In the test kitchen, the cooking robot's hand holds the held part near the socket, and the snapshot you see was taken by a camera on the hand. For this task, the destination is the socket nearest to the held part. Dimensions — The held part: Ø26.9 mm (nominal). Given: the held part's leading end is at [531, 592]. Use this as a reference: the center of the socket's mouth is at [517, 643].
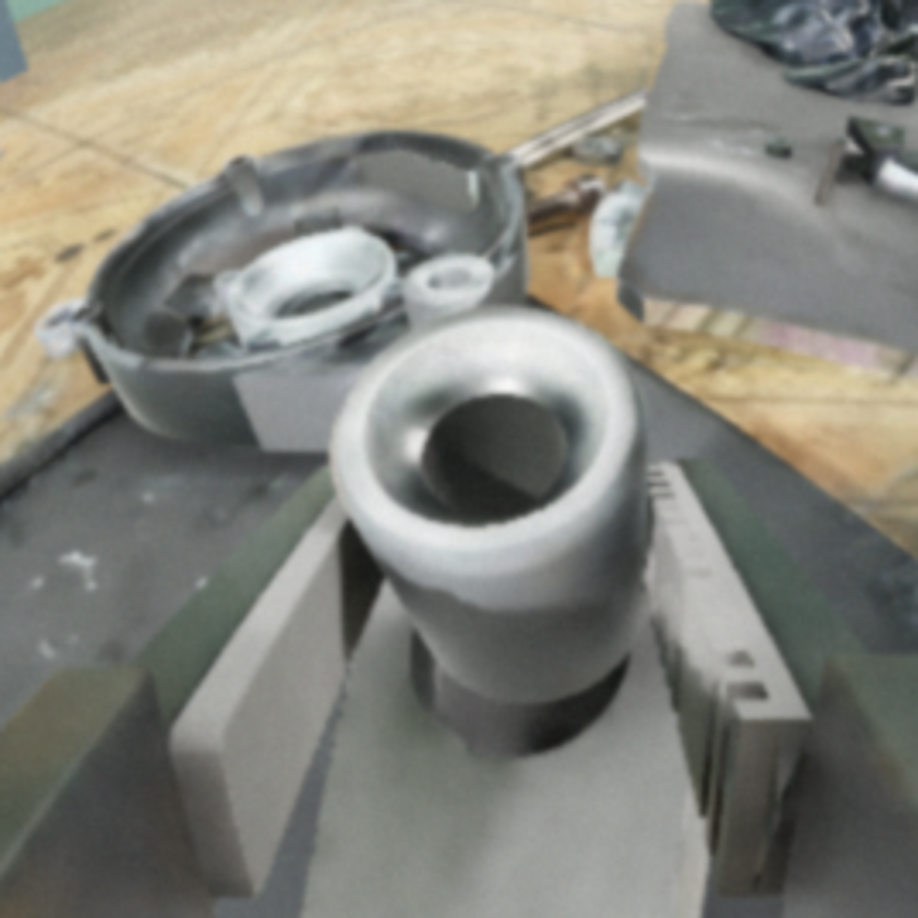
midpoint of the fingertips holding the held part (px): [515, 517]
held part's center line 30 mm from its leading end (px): [492, 449]
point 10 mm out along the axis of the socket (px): [491, 616]
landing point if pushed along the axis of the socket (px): [551, 618]
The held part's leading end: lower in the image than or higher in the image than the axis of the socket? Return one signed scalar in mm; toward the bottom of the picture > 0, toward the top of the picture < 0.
-2.9
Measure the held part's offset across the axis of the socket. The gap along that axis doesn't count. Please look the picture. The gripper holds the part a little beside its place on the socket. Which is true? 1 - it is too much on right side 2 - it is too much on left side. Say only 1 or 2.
1
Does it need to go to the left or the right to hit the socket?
left
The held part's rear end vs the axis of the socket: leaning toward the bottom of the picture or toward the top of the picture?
up
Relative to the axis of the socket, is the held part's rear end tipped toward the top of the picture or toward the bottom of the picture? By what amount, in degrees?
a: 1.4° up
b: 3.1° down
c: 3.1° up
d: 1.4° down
c
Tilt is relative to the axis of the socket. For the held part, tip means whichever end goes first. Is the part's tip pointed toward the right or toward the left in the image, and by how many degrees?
Toward the left, 9.5°
